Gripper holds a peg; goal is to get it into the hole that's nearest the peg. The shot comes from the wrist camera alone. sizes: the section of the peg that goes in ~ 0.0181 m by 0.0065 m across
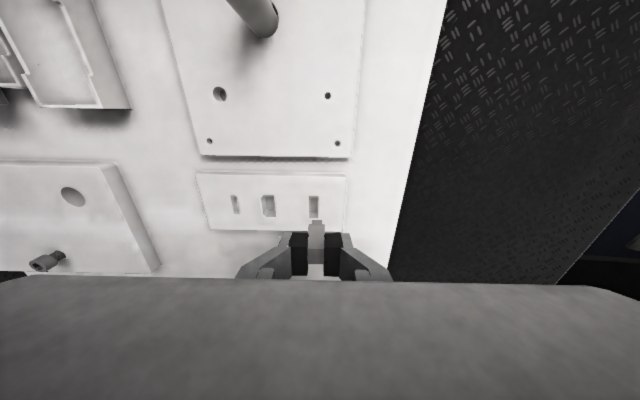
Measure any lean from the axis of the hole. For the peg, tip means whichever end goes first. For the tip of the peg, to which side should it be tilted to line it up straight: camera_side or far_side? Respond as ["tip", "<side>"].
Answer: ["tip", "camera_side"]
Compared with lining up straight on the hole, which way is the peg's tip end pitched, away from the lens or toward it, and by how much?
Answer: Away from the lens, 6.1°
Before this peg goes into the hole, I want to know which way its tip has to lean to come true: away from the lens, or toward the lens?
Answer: Toward the lens
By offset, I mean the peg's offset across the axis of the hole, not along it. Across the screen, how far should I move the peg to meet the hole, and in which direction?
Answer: 3.7 mm to the left
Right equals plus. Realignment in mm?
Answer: -3.7 mm
